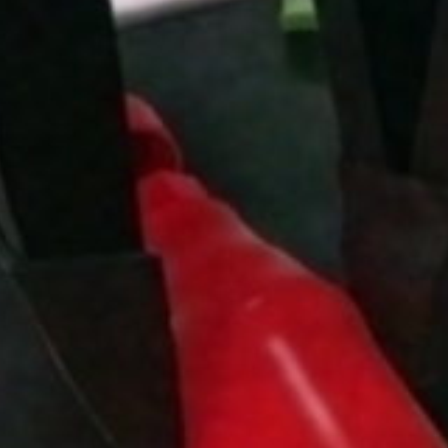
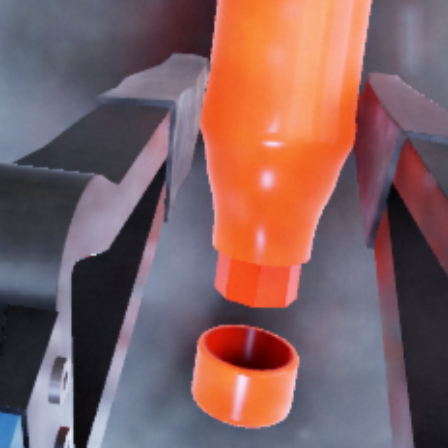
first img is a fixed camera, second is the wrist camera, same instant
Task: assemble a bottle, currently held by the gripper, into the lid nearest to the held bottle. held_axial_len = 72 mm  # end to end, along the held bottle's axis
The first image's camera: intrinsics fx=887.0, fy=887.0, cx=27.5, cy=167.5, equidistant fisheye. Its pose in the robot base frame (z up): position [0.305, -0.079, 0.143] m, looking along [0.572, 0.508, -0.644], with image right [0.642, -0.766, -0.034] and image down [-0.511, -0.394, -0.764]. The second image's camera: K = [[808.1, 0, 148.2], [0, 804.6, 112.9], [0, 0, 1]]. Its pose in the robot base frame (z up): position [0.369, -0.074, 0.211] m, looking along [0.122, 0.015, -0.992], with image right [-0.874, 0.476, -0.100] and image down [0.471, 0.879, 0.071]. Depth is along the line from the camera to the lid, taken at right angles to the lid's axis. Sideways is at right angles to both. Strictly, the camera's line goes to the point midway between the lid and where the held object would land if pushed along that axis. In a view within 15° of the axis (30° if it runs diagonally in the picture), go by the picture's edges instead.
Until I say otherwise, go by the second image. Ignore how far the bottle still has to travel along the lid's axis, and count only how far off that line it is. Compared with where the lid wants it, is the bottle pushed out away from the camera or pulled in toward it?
Pulled in
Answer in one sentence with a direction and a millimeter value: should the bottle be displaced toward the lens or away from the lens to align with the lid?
It should be displaced 2.1 mm away from the lens.
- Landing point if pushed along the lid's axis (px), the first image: (127, 168)
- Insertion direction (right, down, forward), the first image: [-0.24, -0.52, 0.82]
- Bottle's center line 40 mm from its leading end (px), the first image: (279, 415)
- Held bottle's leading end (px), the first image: (155, 214)
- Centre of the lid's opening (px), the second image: (248, 347)
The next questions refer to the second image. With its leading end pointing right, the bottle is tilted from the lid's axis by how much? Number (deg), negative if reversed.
1
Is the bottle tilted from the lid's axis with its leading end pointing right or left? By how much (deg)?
Right, 1°
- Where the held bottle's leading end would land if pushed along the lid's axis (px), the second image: (246, 352)
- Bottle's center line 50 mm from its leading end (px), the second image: (288, 39)
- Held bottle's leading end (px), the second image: (255, 292)
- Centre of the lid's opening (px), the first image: (124, 180)
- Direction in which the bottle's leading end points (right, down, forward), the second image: [-0.10, 0.98, 0.17]
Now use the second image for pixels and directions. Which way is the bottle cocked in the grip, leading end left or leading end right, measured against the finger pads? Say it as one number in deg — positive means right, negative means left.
-1
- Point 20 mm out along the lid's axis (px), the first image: (169, 255)
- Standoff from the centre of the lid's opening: 0.0129 m
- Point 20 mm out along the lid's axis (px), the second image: (262, 255)
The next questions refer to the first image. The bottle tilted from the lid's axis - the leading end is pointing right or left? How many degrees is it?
0°
